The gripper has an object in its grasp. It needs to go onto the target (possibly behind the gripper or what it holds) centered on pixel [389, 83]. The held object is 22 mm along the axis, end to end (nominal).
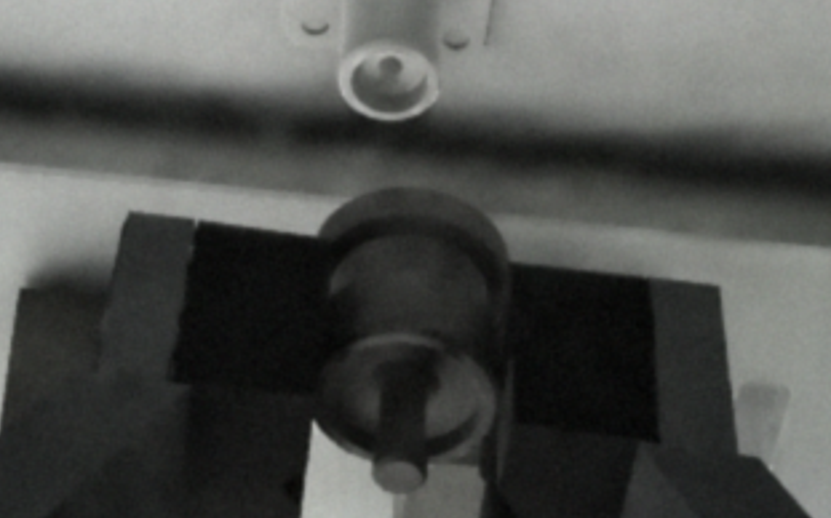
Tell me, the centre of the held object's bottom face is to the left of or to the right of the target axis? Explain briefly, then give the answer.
Leading end at x=410, y=259, target at x=389, y=83
Gap along the axis ≈ 17.8 mm
Pushed straight on, it lands at x=413, y=109
Its miss has a component of 24.5 px to the right
Scale that way ≈ 12.4 px/mm
Offset = 24.5 / 12.4 = 2.0 mm
Final answer: Right
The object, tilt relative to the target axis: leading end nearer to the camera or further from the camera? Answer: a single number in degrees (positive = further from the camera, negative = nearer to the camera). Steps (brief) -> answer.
Leading end at x=410, y=259
20 mm back along its center line: x=400, y=456
If it were straight, that would be at x=406, y=459
The difference has a component of 2.9 px nearer to the camera
At about 10.35 px/mm, that's 2.9 / 10.35 = 0.3 mm
Its tail end leans asin(0.3 / 20) = 1° that way, so its leading end points further from the camera
Final answer: 1
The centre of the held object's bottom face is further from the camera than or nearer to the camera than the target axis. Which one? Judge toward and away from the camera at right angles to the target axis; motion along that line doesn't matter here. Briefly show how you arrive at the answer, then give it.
Leading end at x=410, y=259, target at x=389, y=83
Gap along the axis ≈ 17.8 mm
Pushed straight on, it lands at x=413, y=109
Its miss has a component of 26.0 px further from the camera
Scale that way ≈ 9.72 px/mm
Offset = 26.0 / 9.72 = 2.7 mm
Final answer: Further
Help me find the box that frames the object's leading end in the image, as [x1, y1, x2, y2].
[312, 182, 509, 332]
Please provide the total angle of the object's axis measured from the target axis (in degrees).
1
